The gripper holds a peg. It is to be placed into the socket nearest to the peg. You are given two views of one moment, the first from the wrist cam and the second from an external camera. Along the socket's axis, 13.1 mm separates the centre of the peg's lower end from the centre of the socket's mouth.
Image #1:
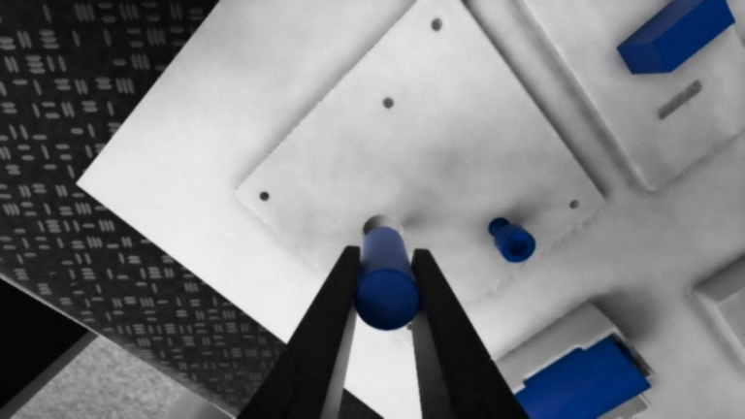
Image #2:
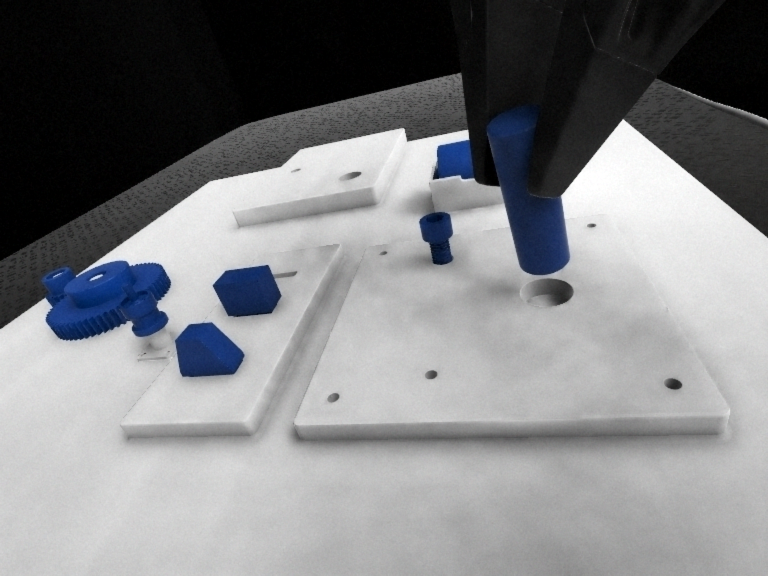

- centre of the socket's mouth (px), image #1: (382, 233)
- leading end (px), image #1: (383, 246)
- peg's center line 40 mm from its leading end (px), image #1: (386, 286)
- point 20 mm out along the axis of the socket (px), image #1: (384, 255)
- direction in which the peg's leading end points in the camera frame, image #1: [0.01, -0.16, 0.99]
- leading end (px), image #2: (544, 259)
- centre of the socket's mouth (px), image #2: (546, 291)
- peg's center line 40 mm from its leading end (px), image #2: (522, 150)
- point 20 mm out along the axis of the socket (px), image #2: (543, 240)
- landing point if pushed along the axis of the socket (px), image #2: (545, 292)
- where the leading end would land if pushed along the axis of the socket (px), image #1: (381, 232)

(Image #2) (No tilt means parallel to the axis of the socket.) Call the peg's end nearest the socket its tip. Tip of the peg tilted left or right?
Right

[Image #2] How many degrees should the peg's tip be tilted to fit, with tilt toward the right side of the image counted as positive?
-6°

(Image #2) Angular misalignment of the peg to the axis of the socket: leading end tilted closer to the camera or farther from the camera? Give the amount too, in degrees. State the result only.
farther, 10°

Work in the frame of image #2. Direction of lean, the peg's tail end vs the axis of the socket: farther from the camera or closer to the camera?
closer
